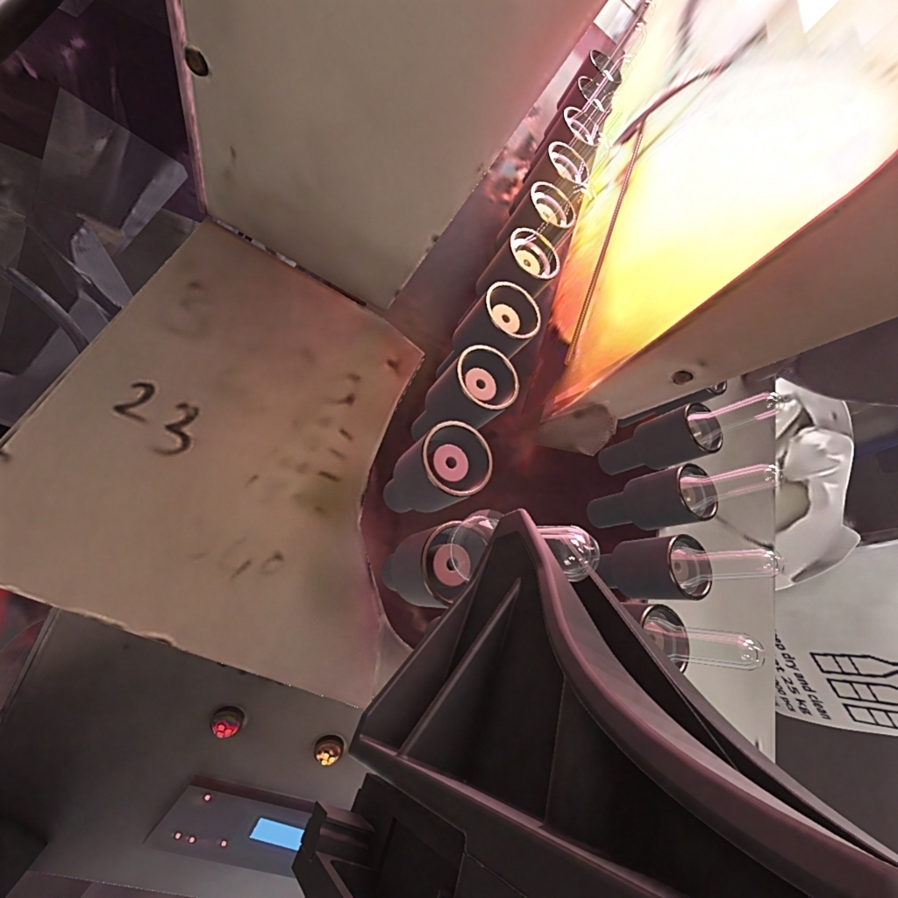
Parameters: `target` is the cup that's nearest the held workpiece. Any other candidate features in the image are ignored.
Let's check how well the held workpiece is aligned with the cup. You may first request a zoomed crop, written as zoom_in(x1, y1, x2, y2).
zoom_in(300, 410, 610, 720)
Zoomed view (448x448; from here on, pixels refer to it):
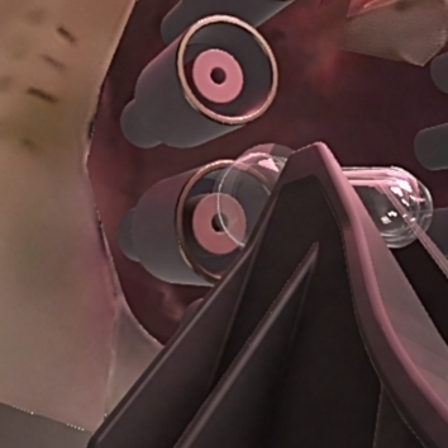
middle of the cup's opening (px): (232, 221)
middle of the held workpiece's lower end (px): (250, 200)
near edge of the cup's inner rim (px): (182, 229)
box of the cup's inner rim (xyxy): [183, 168, 278, 278]
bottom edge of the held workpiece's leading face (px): (255, 245)
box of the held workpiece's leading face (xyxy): [211, 157, 287, 245]
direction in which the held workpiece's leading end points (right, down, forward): [-0.42, 0.20, 0.89]
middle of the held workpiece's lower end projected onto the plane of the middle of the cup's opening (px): (225, 205)
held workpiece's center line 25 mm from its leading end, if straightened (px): (296, 192)
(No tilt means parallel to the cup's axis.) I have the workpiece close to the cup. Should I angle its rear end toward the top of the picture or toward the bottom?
Top
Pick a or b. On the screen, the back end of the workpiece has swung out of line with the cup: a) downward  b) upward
a
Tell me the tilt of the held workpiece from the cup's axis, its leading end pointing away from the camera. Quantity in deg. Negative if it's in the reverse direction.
1
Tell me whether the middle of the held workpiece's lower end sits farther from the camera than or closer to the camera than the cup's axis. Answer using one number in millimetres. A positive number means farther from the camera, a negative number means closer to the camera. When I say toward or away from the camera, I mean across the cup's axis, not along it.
-1.4
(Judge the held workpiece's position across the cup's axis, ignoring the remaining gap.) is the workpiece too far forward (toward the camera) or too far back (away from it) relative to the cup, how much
too far forward, 1.4 mm
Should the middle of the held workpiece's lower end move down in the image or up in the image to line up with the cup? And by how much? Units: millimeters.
5.2 mm down
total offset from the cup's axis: 5.3 mm
